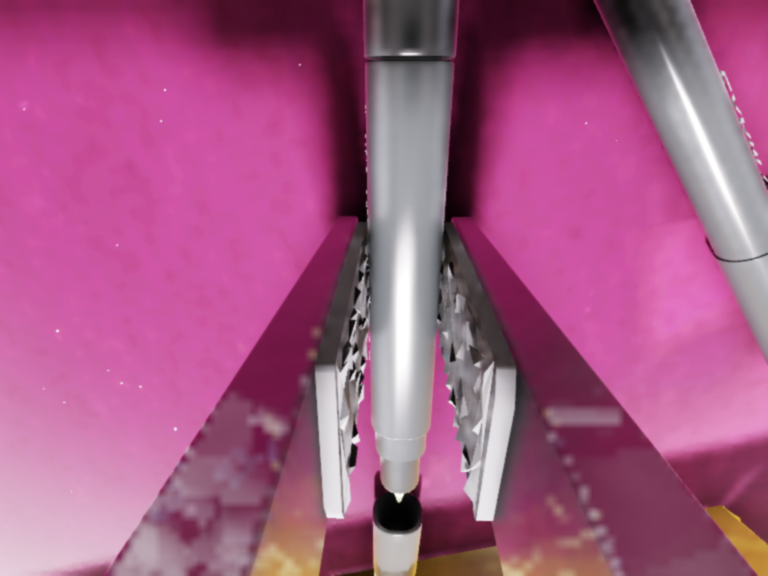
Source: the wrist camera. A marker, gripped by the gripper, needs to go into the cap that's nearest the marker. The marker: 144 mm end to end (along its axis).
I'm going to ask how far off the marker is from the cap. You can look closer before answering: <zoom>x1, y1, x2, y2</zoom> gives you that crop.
<zoom>320, 410, 470, 560</zoom>
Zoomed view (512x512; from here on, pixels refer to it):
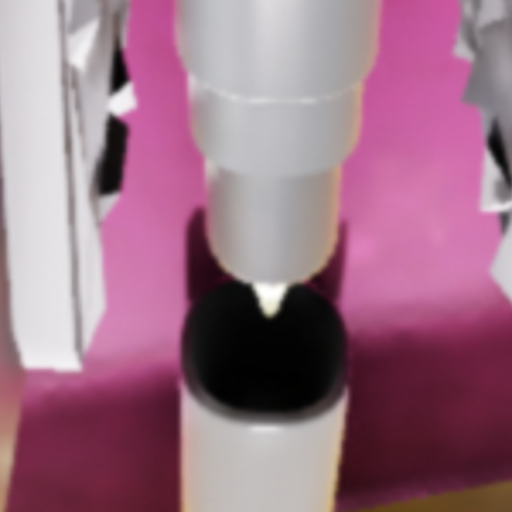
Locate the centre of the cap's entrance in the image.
(265, 342)
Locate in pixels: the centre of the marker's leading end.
(269, 309)
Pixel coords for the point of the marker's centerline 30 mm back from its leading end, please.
(276, 24)
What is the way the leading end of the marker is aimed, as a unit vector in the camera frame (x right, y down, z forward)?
[0.00, 0.90, 0.44]
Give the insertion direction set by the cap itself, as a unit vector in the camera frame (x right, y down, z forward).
[-0.02, 0.91, 0.42]
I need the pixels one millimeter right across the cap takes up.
12.6
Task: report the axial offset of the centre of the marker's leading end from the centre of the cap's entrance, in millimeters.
0.9 mm
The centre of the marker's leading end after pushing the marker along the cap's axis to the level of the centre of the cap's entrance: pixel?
(269, 317)
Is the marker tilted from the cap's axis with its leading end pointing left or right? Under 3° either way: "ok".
ok
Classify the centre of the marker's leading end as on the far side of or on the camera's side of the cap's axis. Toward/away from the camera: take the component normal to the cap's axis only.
far side
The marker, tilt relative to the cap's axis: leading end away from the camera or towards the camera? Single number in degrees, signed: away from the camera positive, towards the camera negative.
1
